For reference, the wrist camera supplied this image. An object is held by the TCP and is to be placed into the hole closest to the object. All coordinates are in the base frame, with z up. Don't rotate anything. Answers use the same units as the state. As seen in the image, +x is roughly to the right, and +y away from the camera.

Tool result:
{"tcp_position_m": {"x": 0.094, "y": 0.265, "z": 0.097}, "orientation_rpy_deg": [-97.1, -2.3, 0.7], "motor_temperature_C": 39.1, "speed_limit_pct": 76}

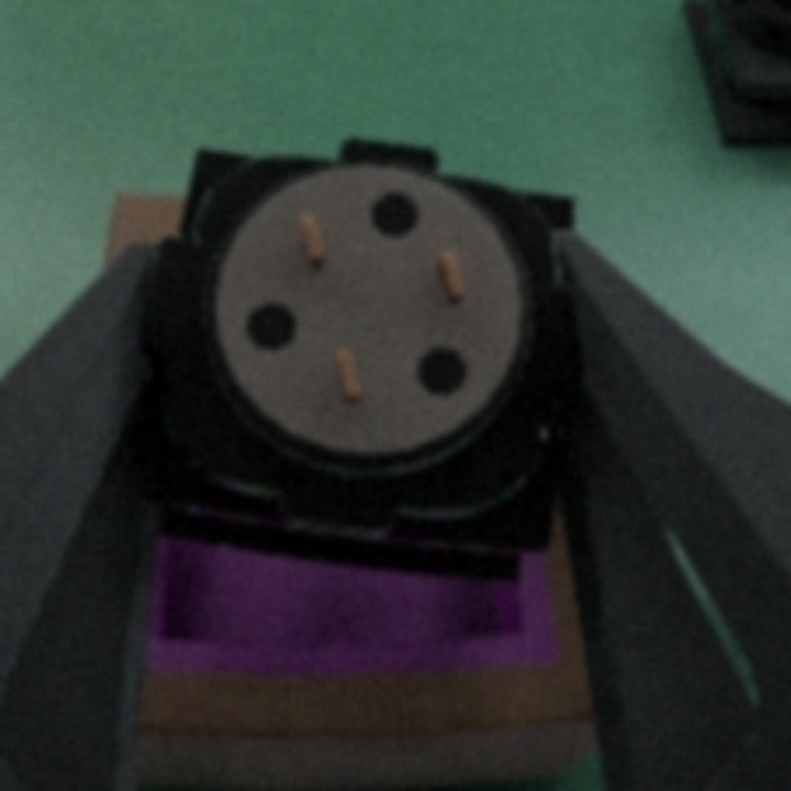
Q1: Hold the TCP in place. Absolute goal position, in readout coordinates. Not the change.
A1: {"x": 0.094, "y": 0.265, "z": 0.097}
